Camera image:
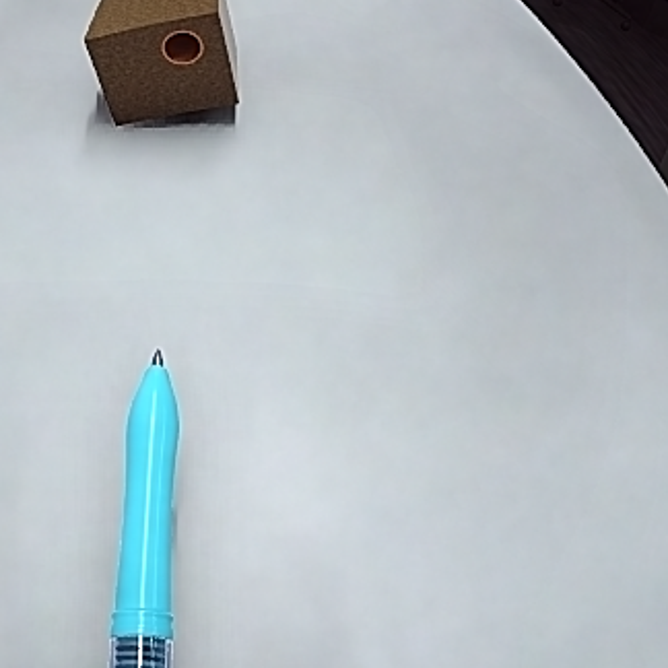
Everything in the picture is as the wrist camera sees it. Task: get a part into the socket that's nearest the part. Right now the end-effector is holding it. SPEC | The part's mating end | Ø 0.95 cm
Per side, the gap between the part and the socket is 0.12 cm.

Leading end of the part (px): (158, 349)
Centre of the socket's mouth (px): (182, 47)
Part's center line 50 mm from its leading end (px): (142, 610)
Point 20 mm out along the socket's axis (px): (180, 70)
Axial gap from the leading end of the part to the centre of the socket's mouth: 142.8 mm
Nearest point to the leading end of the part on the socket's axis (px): (155, 349)
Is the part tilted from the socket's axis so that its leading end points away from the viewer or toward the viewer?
Toward
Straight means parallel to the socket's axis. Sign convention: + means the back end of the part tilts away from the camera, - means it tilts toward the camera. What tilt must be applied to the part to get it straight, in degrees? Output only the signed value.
-7.9
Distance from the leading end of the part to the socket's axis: 0.5 mm
